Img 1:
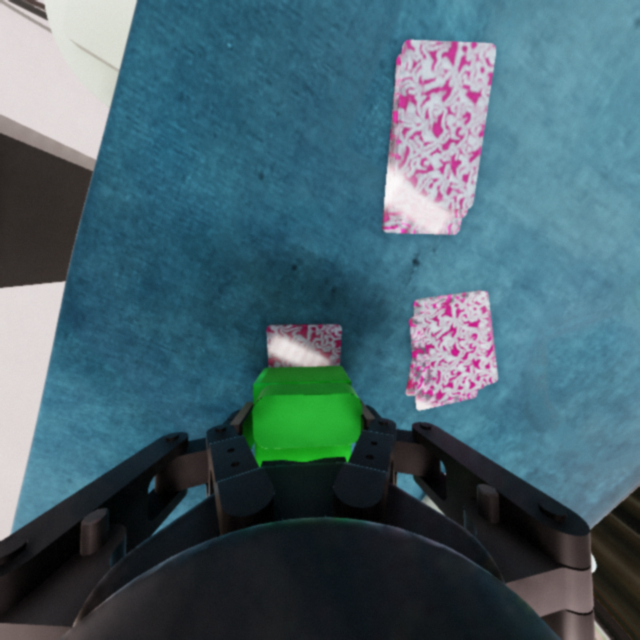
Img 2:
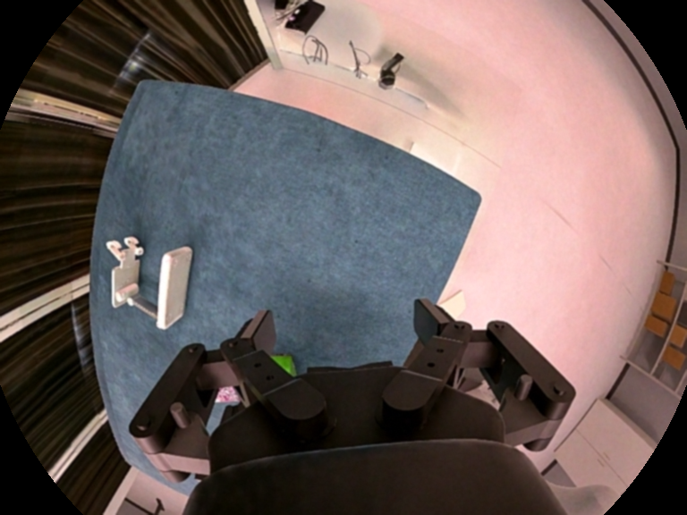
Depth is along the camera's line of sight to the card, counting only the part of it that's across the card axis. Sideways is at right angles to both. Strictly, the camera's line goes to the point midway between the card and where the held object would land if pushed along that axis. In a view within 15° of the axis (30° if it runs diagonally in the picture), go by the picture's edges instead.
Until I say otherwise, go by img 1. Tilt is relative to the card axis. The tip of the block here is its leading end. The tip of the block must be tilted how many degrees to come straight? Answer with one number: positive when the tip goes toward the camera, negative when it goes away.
+13°
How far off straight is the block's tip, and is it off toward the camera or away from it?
13°, away from the camera
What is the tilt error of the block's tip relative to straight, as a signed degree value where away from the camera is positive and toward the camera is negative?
+13°
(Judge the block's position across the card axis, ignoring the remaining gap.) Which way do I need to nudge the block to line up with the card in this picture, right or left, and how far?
Right, 1.2 mm
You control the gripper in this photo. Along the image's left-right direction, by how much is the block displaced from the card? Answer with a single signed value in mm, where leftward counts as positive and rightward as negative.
+1.2 mm
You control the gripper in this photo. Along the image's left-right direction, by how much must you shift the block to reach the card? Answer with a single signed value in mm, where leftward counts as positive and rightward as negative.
-1.2 mm
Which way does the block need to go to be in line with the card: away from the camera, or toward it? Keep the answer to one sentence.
It needs to go toward the camera.
